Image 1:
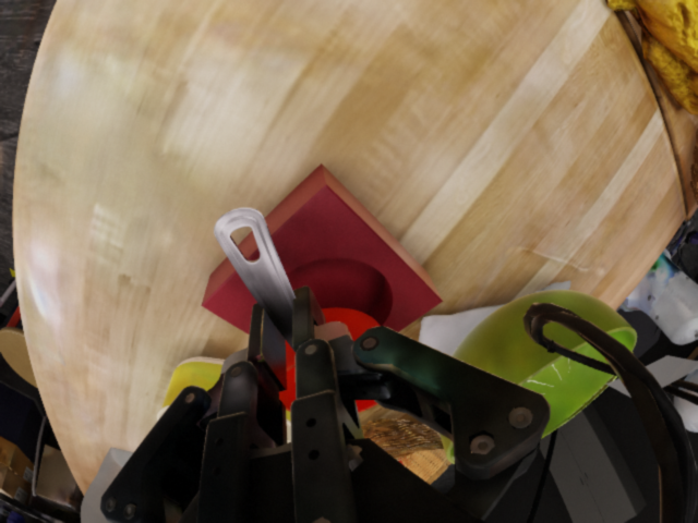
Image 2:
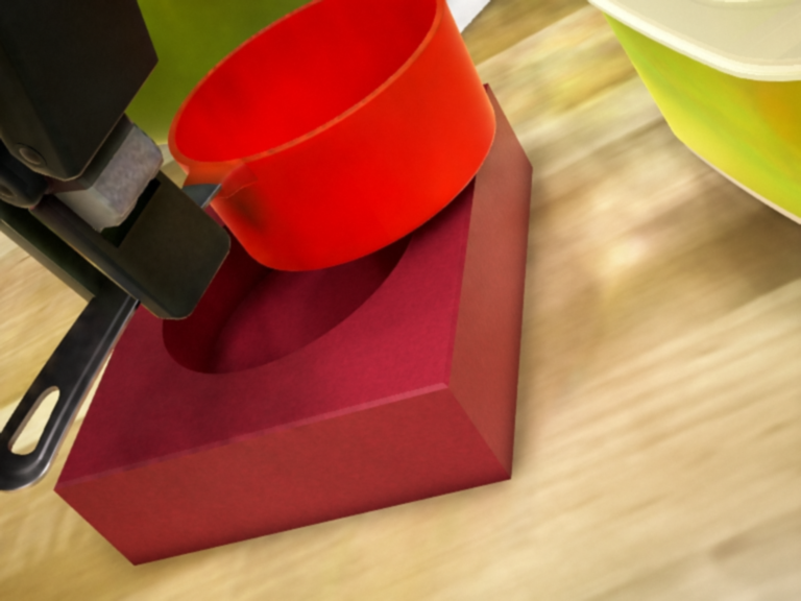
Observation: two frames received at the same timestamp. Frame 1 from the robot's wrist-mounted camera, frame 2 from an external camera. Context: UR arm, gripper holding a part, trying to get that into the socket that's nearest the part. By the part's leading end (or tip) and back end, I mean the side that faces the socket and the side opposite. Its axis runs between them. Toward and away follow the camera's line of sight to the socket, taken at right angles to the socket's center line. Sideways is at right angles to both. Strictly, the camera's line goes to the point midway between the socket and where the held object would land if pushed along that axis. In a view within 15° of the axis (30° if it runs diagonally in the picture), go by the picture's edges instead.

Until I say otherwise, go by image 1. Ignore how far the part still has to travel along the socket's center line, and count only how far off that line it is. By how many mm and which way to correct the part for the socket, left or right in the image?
4.8 mm right

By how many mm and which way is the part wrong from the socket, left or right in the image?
4.8 mm left

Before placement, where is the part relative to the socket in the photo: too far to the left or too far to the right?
It's too far to the left.

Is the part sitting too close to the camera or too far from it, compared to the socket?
Too far

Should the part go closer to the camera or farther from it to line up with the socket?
Closer

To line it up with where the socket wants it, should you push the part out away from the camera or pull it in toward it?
Pull in

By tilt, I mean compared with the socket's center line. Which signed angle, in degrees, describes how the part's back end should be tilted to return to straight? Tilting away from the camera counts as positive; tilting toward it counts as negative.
-2°

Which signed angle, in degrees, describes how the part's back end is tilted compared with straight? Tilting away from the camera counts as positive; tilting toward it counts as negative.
+2°

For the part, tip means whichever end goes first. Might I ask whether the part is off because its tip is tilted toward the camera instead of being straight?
Yes
